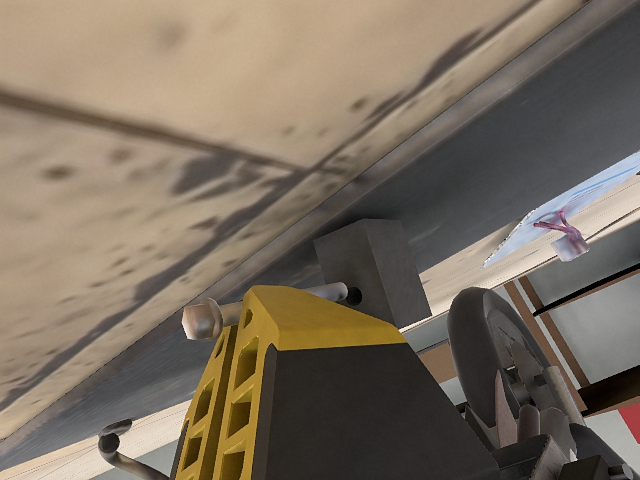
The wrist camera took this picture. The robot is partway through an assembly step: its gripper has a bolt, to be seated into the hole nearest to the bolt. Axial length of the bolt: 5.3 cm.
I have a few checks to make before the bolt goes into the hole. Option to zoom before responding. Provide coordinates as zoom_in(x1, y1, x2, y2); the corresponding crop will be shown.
zoom_in(290, 230, 390, 330)
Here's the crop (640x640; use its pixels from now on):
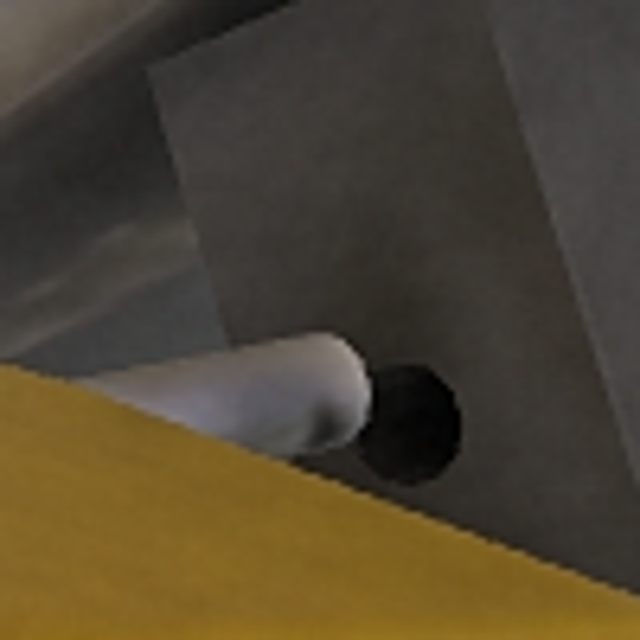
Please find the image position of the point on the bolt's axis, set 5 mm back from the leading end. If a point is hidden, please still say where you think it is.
(253, 405)
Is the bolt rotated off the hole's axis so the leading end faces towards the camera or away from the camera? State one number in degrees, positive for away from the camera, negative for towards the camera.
-14
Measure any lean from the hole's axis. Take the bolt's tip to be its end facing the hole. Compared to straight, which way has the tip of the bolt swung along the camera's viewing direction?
Toward the camera
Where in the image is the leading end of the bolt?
(325, 389)
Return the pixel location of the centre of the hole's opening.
(405, 424)
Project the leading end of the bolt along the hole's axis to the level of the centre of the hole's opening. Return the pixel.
(386, 377)
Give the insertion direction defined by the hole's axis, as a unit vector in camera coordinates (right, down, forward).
[0.56, -0.02, 0.83]
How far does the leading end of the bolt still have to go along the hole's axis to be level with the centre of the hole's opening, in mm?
6.0 mm
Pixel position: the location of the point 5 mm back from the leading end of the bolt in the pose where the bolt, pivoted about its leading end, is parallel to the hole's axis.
(272, 400)
